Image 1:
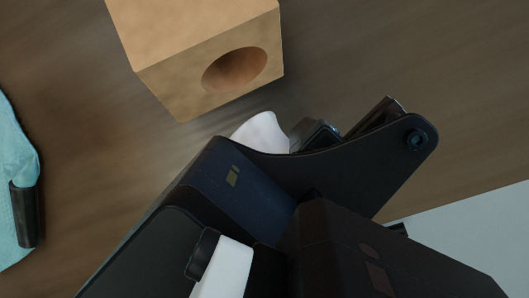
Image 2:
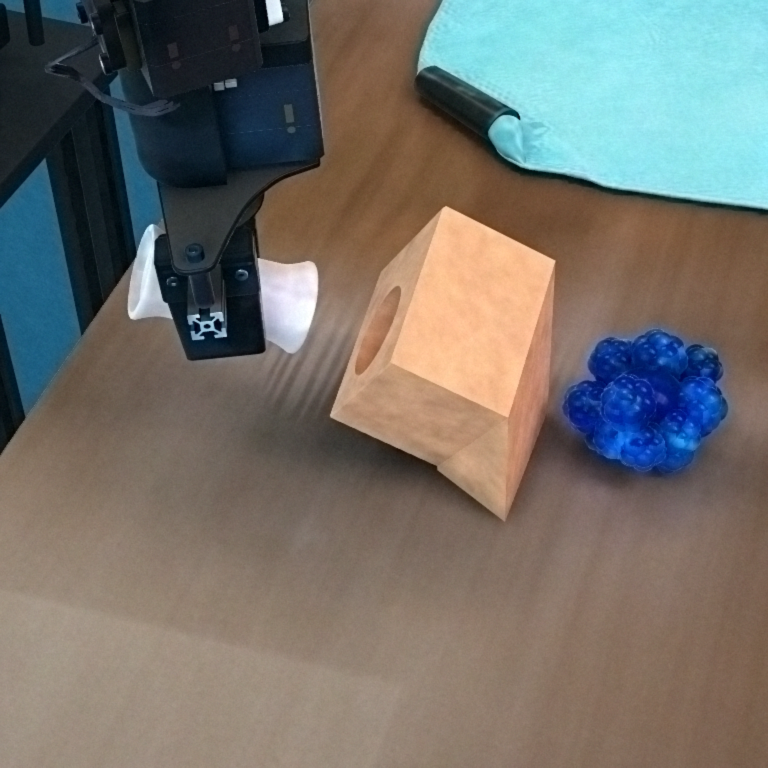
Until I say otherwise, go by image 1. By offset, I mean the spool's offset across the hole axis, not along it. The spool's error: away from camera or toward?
Away from the camera.
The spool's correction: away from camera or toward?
Toward the camera.
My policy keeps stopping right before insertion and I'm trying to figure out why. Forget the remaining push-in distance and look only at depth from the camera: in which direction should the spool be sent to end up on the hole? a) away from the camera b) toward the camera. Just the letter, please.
b
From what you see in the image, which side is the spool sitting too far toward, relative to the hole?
The left
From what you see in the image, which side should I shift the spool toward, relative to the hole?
The right
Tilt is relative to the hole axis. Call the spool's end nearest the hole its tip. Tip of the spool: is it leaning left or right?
Left.
